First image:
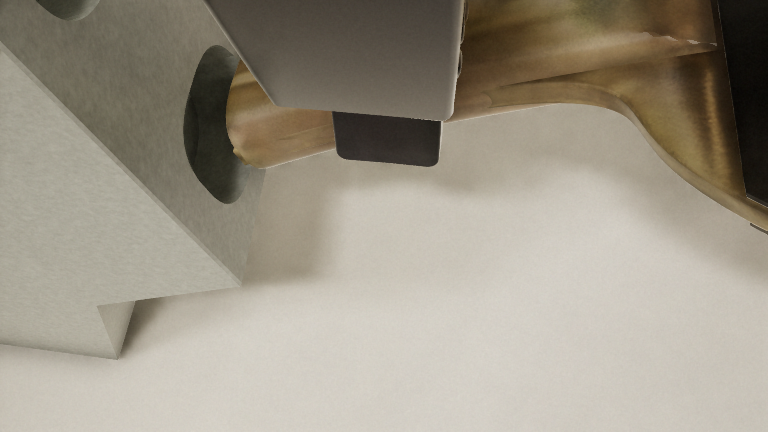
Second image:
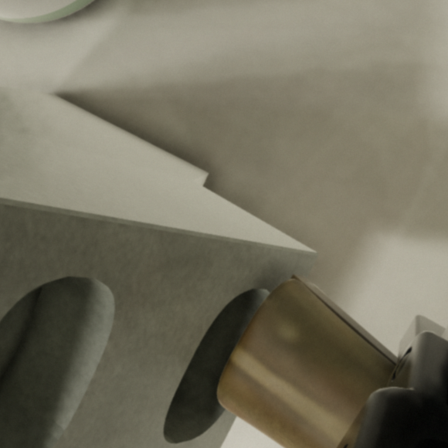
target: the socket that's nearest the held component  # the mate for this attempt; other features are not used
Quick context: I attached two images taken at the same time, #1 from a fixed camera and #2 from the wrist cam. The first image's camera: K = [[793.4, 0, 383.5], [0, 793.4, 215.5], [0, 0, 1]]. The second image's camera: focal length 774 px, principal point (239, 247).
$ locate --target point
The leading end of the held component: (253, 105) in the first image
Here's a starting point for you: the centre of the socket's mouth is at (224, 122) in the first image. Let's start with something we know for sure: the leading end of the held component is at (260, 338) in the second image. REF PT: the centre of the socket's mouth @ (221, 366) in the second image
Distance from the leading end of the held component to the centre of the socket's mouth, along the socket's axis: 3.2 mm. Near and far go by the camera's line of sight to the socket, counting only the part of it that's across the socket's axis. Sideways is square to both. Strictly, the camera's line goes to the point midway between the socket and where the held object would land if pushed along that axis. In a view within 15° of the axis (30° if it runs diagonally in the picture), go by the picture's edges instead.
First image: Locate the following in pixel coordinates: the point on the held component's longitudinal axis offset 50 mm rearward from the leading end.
(451, 62)

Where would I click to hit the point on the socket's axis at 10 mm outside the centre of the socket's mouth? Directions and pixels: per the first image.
(262, 114)

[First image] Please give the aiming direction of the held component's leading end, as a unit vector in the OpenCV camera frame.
[-0.91, 0.12, 0.41]

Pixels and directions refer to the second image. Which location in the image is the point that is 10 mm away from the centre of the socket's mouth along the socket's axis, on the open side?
(256, 392)

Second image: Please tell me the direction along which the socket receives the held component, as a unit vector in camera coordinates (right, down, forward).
[-0.75, -0.46, 0.48]

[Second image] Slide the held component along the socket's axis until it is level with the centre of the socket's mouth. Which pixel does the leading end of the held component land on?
(249, 330)

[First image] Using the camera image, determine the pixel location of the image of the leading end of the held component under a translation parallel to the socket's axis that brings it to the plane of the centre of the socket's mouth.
(241, 107)

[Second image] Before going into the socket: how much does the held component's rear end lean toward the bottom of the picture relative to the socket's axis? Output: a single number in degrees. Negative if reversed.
4

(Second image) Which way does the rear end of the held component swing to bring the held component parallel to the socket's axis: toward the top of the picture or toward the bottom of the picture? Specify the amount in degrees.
Up, 4°

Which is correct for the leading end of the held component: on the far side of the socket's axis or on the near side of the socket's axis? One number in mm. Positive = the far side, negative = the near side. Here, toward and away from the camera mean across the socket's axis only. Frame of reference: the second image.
1.6

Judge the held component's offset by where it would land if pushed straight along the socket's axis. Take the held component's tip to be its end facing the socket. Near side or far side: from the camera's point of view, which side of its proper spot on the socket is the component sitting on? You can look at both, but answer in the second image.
Far side

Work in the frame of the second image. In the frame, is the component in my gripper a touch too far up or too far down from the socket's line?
up

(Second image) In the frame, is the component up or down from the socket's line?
It's up from the line in the frame.
